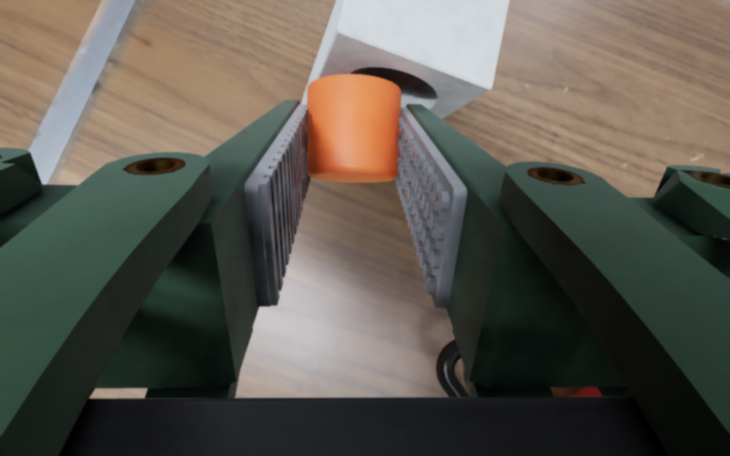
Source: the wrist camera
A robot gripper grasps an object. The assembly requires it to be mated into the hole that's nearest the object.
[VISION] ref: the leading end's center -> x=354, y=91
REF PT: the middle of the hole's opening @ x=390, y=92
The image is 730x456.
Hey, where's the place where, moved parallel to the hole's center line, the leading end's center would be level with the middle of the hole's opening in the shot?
x=356, y=82

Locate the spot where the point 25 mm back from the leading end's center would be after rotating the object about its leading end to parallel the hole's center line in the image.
x=335, y=173

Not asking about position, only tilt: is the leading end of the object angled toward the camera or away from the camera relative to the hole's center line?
toward

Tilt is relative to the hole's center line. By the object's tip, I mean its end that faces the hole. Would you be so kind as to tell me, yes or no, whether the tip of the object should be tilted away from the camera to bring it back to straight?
Yes

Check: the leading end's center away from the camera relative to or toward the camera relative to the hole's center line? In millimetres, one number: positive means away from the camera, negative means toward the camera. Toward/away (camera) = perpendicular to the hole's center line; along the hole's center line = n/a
-1.2

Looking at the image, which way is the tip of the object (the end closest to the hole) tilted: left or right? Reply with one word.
left

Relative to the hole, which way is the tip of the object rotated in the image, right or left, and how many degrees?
Left, 11 degrees

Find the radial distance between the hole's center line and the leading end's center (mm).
10.6 mm
